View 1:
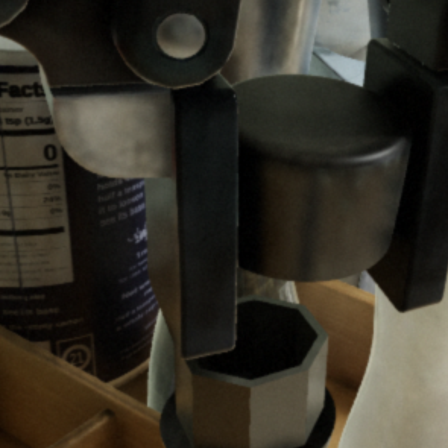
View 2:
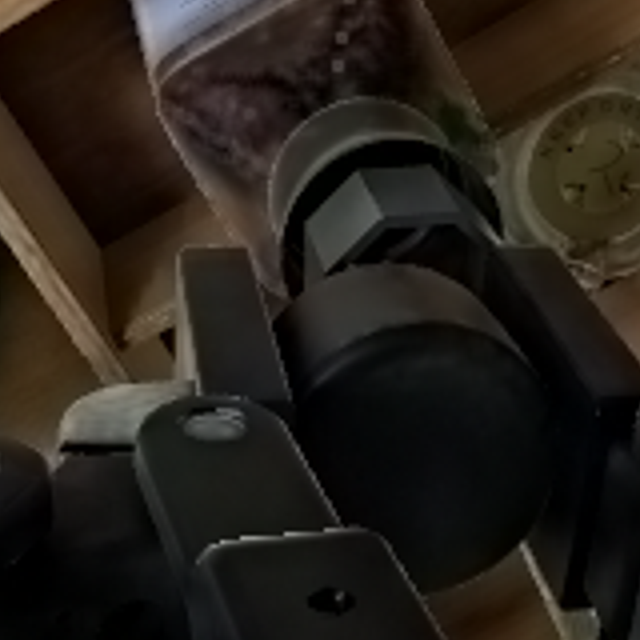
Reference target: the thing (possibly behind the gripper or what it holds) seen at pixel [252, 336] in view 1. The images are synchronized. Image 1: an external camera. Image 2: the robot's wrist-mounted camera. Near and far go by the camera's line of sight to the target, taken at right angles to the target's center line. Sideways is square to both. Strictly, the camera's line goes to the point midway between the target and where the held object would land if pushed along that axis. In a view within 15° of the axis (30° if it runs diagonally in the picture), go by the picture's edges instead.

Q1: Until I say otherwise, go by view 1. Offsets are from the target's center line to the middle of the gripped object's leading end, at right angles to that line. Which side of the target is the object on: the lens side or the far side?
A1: the far side
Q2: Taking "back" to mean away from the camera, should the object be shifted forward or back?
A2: forward
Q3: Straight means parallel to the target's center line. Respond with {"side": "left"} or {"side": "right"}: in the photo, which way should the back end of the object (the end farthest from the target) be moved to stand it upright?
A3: {"side": "left"}
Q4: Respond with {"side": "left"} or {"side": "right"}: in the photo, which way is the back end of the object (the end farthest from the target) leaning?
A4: {"side": "right"}
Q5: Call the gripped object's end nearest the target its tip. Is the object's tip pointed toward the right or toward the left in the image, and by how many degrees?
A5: Toward the left, 2°
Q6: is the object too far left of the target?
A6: no
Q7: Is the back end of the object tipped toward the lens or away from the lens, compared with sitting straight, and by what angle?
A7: Toward the lens, 5°
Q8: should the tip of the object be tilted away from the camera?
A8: no
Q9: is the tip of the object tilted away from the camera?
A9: yes
